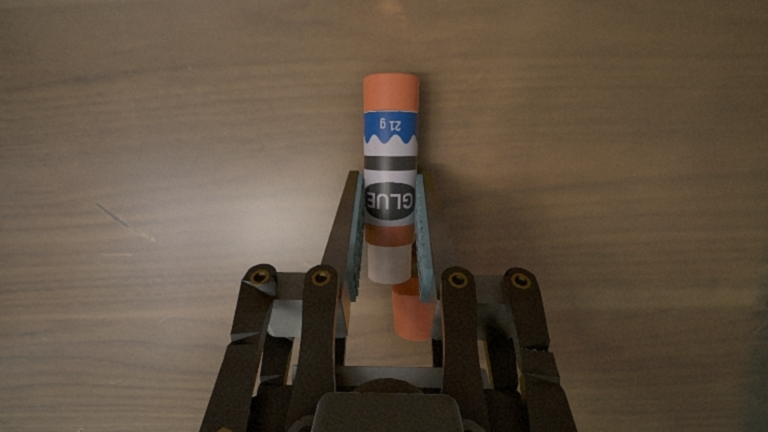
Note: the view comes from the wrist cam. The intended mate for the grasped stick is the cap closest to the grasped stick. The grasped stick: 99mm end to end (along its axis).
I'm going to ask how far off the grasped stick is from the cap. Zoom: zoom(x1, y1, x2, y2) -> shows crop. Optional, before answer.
zoom(280, 90, 510, 320)
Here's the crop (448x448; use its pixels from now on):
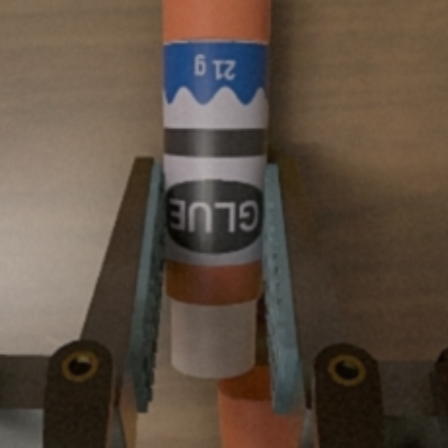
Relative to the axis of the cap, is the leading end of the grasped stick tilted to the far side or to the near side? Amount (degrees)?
Far side, 3°
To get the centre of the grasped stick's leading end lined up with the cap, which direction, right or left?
Right
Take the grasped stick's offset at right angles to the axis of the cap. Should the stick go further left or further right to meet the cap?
right
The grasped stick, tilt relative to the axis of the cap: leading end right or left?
Left
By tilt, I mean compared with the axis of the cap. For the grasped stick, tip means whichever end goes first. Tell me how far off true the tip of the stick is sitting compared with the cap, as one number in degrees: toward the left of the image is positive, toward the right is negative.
4°
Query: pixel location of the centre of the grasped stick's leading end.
x=213, y=361
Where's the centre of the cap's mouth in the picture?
x=264, y=382
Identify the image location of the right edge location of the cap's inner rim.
x=307, y=380
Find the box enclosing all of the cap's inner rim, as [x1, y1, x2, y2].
[223, 367, 307, 400]
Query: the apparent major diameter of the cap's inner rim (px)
84 px
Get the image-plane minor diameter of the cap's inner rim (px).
33 px
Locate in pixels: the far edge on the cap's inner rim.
x=261, y=366
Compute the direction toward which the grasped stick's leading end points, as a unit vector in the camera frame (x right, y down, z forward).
[-0.01, 0.97, 0.22]
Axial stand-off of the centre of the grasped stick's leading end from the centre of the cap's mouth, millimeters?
7.2 mm
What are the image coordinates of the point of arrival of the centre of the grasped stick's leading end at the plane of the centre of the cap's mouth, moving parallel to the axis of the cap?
x=214, y=385
